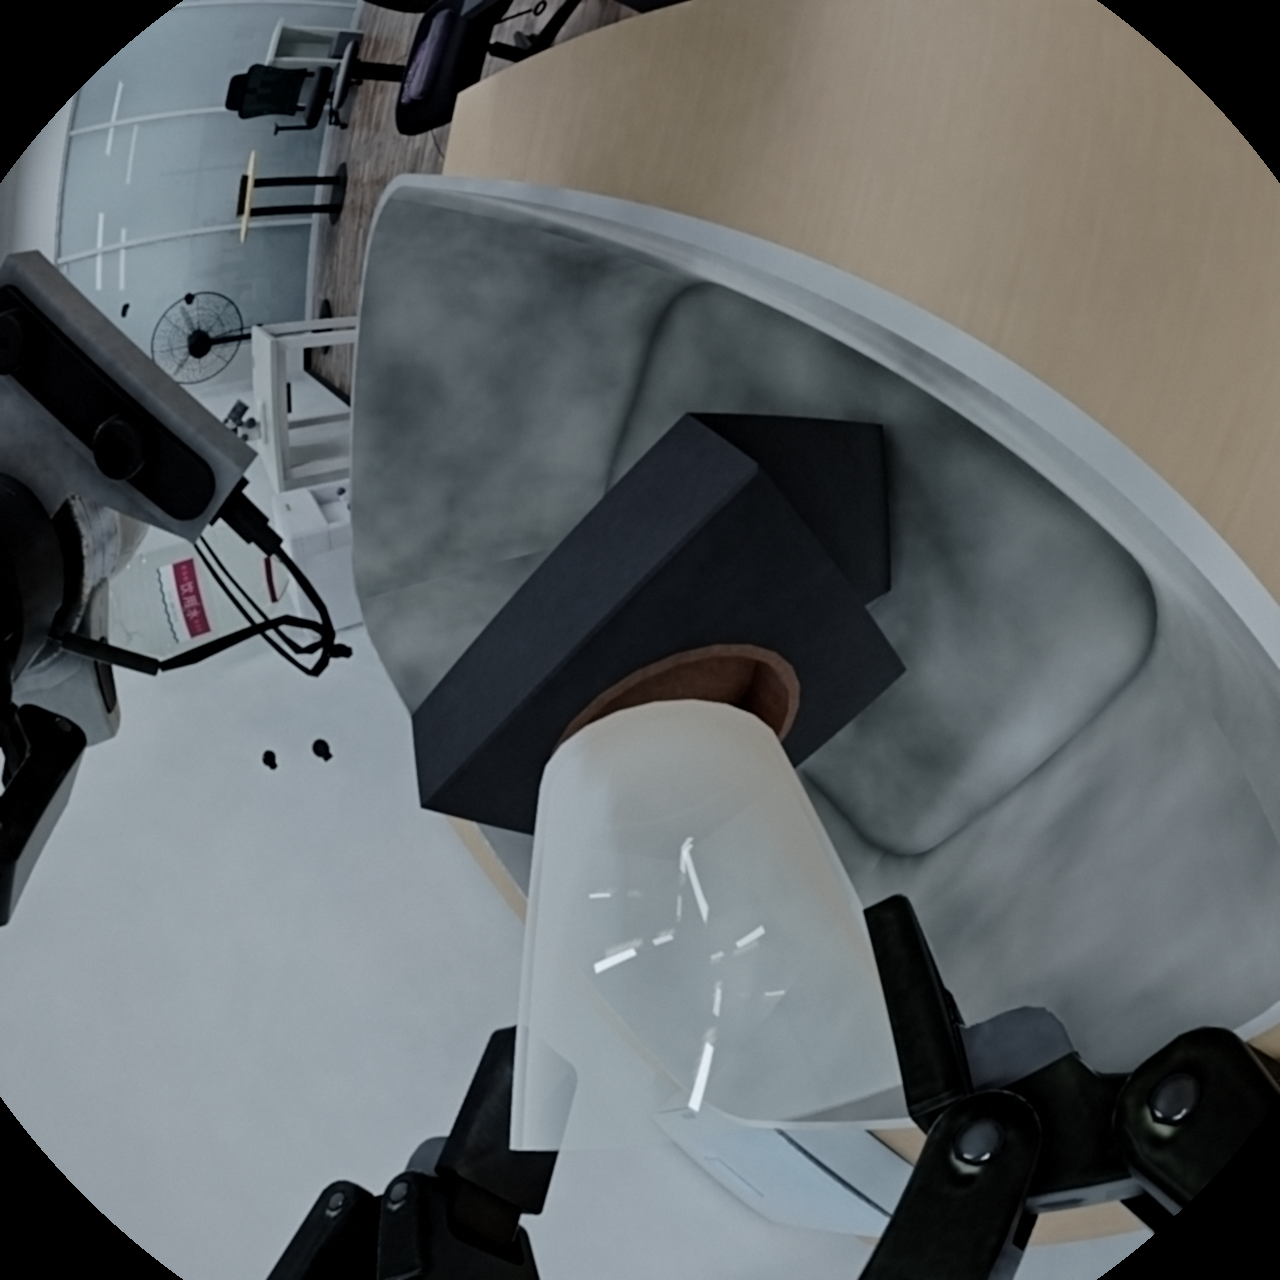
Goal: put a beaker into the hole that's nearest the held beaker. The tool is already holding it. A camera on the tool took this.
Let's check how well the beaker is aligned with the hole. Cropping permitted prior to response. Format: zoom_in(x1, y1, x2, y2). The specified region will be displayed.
zoom_in(390, 530, 1050, 1190)
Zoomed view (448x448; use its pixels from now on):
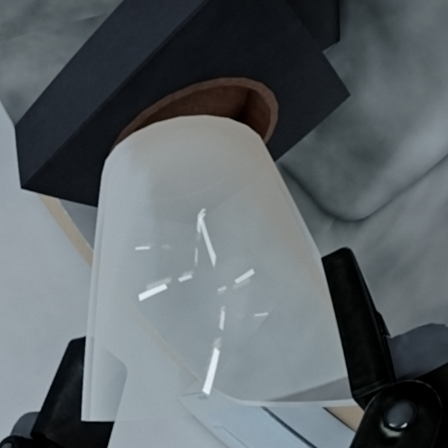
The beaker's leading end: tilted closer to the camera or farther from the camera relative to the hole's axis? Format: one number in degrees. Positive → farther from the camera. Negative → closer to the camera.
8
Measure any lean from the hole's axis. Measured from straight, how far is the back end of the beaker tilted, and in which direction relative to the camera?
8°, toward the camera
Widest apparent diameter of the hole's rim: 170 px
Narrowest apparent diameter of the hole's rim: 92 px
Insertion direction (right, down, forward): [-0.35, -0.62, 0.70]
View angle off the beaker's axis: 54°
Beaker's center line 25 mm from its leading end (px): (198, 236)
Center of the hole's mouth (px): (197, 150)
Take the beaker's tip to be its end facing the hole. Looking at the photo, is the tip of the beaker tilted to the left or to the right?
To the right.
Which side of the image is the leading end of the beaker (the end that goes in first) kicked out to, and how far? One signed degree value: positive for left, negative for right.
-12°
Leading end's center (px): (186, 175)
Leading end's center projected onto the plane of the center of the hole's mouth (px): (177, 156)
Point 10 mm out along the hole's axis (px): (208, 170)
